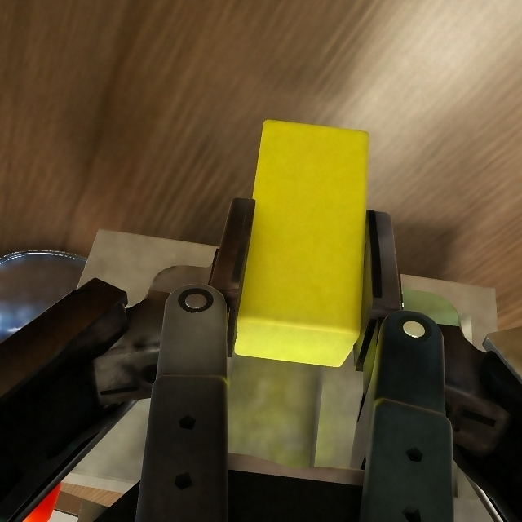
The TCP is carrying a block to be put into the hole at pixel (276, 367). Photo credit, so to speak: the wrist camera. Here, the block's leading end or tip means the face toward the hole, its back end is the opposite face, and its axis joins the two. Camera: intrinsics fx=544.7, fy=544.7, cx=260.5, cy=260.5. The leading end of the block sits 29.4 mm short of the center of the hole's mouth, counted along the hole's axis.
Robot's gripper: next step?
Tilt the block's back end 4 deg further from the camera, pivoting on its leading end. Turn it 3 deg clockwise, as seen from its back end. Move the block 0.9 mm to the left and 22.2 mm nearer to the camera. Then slide it straight in.
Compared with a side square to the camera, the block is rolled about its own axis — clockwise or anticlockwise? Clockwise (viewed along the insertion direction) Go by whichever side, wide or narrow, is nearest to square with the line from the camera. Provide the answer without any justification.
anticlockwise
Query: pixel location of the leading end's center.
(296, 265)
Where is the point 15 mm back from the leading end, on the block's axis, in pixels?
(301, 241)
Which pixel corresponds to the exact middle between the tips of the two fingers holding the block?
(304, 235)
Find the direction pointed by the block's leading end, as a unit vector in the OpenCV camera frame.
[-0.04, 0.44, 0.90]
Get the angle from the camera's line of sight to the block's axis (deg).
26
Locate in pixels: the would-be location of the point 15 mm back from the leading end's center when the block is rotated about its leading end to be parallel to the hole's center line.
(301, 238)
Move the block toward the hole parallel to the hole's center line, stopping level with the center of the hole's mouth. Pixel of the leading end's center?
(289, 307)
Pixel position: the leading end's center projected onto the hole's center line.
(282, 332)
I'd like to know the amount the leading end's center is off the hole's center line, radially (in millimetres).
22.2
